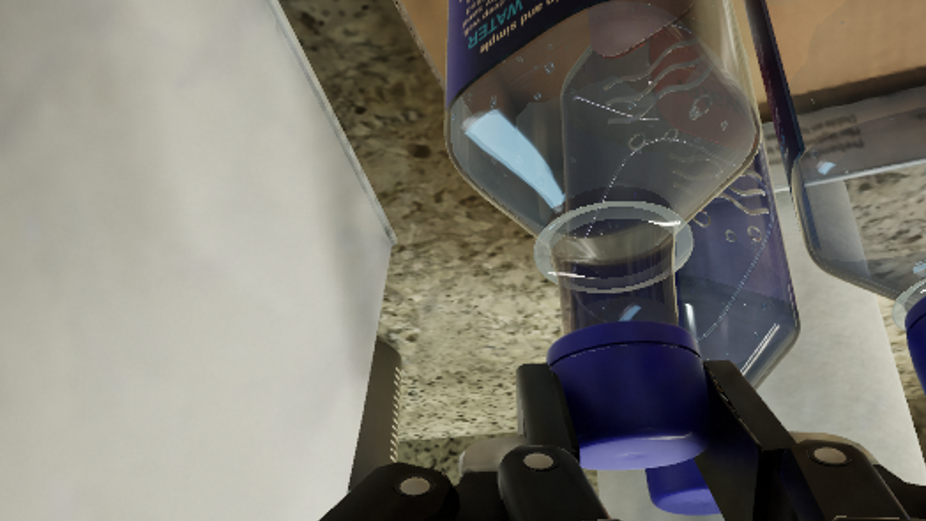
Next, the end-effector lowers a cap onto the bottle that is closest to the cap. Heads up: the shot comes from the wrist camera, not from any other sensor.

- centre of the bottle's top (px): (620, 326)
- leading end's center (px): (619, 346)
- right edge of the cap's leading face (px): (695, 339)
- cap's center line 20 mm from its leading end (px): (631, 446)
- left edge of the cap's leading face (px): (545, 354)
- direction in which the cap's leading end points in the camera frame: [-0.02, -0.91, 0.41]
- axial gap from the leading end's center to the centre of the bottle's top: 4.7 mm
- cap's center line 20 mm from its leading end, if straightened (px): (628, 441)
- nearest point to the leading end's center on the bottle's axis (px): (622, 347)
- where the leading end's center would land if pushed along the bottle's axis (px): (617, 326)
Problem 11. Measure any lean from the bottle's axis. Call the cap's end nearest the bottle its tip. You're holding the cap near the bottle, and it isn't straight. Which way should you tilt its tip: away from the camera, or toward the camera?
away
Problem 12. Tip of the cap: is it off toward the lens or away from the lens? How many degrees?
Toward the lens, 7.6°
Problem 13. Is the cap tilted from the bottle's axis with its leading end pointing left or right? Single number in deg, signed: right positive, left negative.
-1.1
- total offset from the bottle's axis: 0.6 mm
